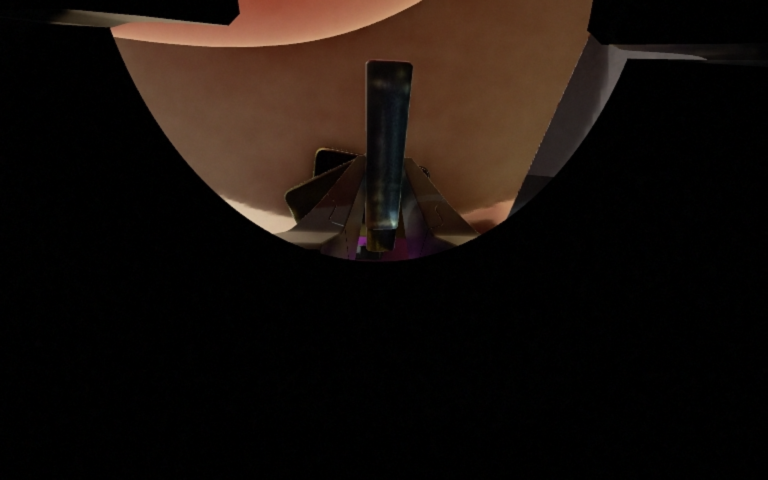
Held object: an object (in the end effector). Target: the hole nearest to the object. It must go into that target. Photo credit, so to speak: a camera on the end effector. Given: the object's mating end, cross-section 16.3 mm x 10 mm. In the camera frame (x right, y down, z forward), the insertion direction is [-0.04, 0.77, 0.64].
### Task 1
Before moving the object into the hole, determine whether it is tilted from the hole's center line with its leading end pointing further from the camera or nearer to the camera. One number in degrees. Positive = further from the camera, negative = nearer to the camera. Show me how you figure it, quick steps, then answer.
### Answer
If it were straight, the object would be seen about 49° from end-on
It's seen about 50° from end-on
Its tail end leans 50 - 49 = 1° further from the camera, so its leading end points nearer to the camera
So: -1
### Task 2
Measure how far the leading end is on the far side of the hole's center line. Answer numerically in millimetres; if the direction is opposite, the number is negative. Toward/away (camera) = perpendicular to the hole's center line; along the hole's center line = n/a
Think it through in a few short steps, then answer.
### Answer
Leading end at x=380, y=247, hole at x=365, y=252
Gap along the axis ≈ 6.4 mm
Pushed straight in, it lands at x=379, y=255
Its miss has a component of 2.6 px nearer to the camera
Scale that way ≈ 1.12 px/mm
Offset = 2.6 / 1.12 = 2.3 mm
So: -2.3
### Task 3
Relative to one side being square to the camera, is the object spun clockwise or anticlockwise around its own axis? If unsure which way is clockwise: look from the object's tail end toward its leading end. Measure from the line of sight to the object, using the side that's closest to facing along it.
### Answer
anticlockwise
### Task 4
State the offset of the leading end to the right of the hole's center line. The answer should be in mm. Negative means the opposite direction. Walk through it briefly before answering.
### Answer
Leading end at x=380, y=247, hole at x=365, y=252
Gap along the axis ≈ 6.4 mm
Pushed straight in, it lands at x=379, y=255
Its miss has a component of 14.3 px to the right
Scale that way ≈ 1.65 px/mm
Offset = 14.3 / 1.65 = 8.7 mm
So: 8.7
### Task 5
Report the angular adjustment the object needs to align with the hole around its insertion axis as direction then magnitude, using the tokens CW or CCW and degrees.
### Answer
CW 5
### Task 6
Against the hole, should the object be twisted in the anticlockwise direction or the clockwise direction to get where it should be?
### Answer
clockwise
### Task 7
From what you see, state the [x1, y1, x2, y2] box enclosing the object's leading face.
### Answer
[366, 241, 394, 252]
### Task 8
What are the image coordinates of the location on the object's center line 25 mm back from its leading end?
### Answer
x=382, y=210
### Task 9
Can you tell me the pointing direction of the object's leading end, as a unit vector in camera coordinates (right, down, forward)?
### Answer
[-0.05, 0.78, 0.62]
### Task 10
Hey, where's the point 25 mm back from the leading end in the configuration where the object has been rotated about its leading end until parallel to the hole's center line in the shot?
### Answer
x=381, y=211
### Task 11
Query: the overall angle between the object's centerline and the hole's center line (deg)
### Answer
2
